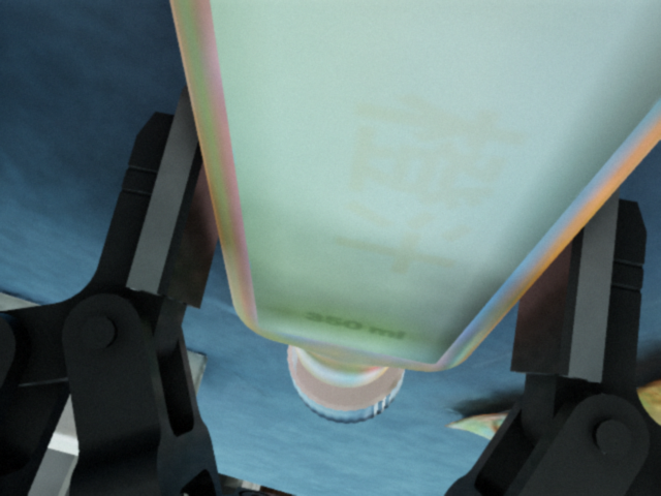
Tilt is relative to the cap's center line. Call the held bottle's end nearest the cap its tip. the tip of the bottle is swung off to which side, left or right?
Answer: left
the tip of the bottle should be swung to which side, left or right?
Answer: right
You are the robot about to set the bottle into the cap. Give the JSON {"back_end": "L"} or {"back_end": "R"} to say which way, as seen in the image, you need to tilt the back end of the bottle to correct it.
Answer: {"back_end": "L"}
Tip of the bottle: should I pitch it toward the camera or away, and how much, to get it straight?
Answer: Toward, 2.8°
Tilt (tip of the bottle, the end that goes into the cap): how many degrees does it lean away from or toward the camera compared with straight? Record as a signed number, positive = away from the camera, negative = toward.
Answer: 2.8°
